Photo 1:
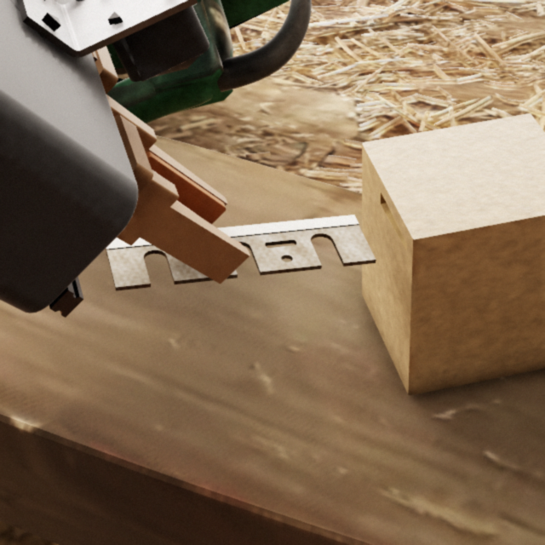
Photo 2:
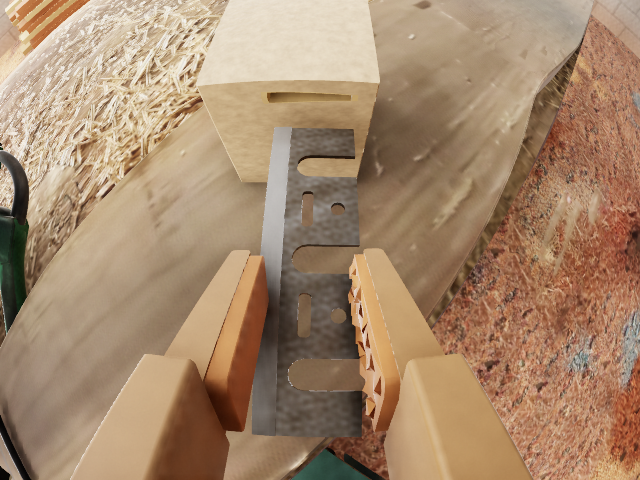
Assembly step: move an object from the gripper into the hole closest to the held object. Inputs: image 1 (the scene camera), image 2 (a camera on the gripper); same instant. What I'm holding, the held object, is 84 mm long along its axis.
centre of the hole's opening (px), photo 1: [392, 220]
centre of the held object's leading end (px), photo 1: [364, 239]
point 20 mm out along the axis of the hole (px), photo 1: [333, 231]
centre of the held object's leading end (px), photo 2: [313, 129]
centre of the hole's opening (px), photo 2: [309, 97]
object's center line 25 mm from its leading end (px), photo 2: [311, 198]
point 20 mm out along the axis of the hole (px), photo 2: [306, 148]
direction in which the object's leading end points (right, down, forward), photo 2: [0.01, -0.92, 0.38]
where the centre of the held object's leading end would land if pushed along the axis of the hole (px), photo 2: [314, 105]
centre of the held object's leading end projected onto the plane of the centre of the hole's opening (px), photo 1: [393, 233]

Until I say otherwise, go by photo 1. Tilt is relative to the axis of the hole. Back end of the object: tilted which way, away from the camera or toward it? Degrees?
Toward the camera, 4°

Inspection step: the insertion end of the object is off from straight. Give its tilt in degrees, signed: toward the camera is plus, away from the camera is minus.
-4°

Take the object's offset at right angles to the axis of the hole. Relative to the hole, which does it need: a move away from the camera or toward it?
toward

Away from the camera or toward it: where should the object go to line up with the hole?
Toward it

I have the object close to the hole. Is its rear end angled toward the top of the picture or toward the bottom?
Top

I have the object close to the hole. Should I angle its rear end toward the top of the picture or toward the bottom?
Bottom

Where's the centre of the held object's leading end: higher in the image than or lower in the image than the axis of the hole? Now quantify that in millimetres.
4.3 mm lower

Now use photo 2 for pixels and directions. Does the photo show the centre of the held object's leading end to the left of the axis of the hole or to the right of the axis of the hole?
right

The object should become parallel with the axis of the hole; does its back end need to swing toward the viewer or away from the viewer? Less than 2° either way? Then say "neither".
away

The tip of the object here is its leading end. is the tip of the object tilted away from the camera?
yes
